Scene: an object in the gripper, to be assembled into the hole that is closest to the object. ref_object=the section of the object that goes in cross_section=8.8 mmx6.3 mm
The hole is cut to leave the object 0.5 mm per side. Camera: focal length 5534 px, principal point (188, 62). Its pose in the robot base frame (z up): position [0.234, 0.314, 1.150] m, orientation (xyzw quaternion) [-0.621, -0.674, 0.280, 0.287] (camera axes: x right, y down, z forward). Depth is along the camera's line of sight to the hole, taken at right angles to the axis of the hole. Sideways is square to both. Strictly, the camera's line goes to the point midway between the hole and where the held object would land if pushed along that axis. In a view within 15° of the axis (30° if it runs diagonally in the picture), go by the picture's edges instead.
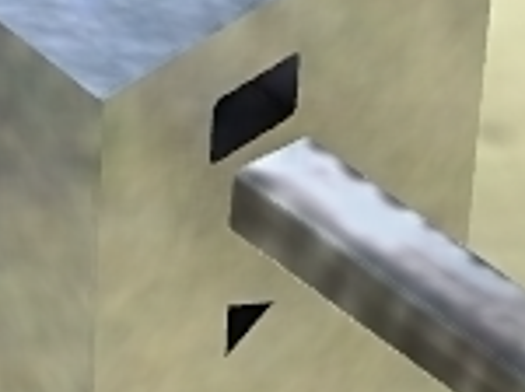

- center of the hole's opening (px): (255, 108)
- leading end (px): (265, 180)
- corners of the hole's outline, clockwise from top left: (212, 102), (300, 49), (296, 113), (209, 167)
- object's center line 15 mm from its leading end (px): (391, 271)
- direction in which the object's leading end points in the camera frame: [-0.67, -0.48, 0.56]
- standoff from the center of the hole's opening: 5.2 mm
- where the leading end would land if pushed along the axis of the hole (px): (222, 146)
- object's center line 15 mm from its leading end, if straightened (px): (391, 278)
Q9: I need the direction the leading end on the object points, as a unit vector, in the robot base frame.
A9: [-0.69, -0.72, -0.06]
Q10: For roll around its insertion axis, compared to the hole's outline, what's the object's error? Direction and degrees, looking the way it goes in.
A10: Clockwise 7°
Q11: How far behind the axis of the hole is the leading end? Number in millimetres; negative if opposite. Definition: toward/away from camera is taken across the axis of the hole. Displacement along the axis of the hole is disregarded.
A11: -0.3
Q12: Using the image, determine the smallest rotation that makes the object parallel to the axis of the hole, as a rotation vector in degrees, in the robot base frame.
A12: [-2, 2, 0]
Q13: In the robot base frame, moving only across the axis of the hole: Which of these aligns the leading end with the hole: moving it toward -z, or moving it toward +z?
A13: +z
